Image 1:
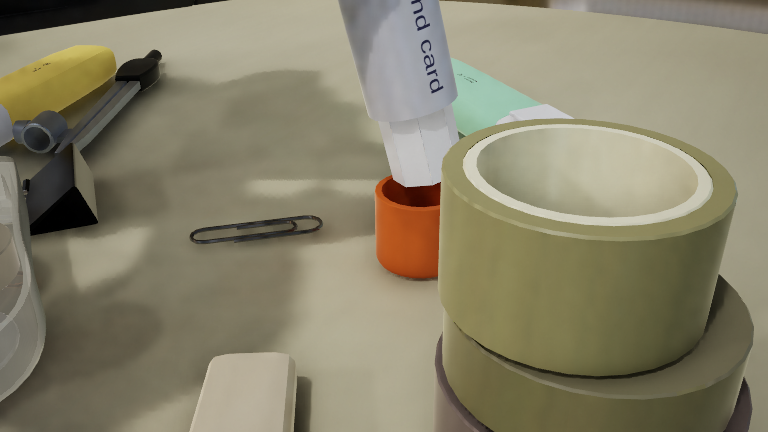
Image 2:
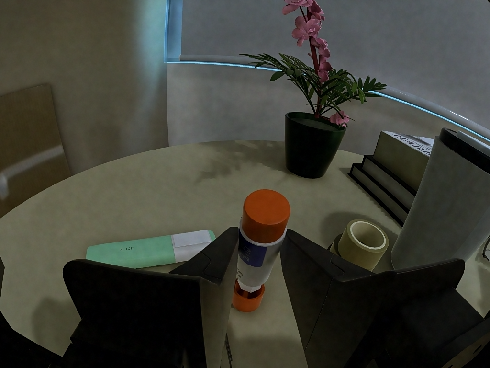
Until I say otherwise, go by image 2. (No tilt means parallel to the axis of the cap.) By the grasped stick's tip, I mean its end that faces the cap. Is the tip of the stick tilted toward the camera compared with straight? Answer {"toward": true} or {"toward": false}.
{"toward": false}
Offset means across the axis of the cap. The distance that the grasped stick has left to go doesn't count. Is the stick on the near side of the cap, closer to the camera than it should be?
No
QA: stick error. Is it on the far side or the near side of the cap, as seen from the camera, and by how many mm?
Far side, 2.0 mm
